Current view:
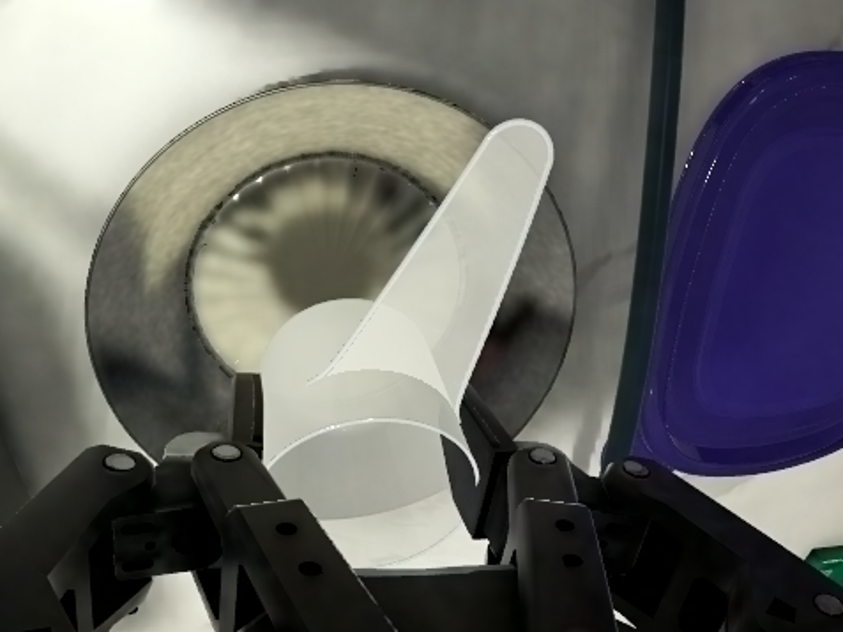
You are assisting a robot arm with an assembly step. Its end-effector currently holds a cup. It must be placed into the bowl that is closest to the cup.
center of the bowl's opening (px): x=338, y=337
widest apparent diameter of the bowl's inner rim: 486 px
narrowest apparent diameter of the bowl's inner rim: 425 px
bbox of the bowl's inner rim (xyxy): [90, 87, 571, 516]
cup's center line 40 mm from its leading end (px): x=362, y=477
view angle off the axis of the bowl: 30°
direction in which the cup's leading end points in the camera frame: [-0.01, -0.49, 0.87]
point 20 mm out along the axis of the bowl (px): x=347, y=379
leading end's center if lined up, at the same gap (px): x=340, y=345
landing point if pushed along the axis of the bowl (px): x=342, y=356
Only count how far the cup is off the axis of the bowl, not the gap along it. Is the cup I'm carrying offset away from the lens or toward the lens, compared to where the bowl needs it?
It's offset away from the lens.
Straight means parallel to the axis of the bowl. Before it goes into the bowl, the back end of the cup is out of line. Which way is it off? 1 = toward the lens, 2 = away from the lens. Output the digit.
2
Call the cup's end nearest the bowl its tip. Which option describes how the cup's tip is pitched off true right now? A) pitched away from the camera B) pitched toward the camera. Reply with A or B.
B
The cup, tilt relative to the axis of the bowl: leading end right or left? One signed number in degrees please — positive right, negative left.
+1
